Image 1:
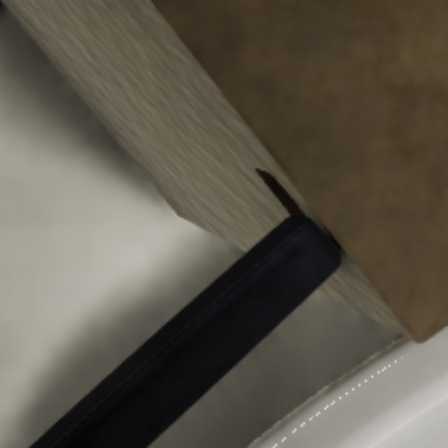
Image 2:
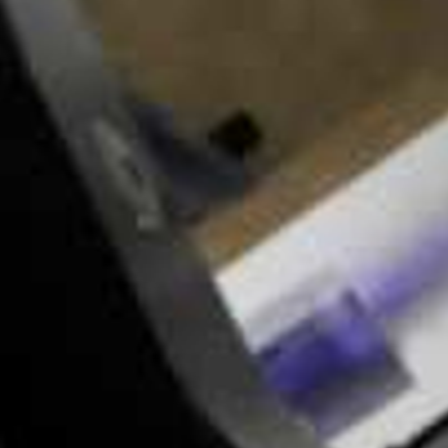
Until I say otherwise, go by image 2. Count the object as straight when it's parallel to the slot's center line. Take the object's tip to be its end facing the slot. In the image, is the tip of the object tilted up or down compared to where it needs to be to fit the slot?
up
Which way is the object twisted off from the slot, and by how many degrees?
Clockwise, 15°
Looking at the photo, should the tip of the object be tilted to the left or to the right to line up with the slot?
To the left.
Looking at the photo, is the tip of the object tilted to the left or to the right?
To the right.
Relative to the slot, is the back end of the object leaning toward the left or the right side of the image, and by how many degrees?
Toward the left side, 4 degrees
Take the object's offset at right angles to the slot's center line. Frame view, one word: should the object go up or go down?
up
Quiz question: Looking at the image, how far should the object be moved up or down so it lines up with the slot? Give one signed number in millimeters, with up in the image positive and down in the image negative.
+6.1 mm
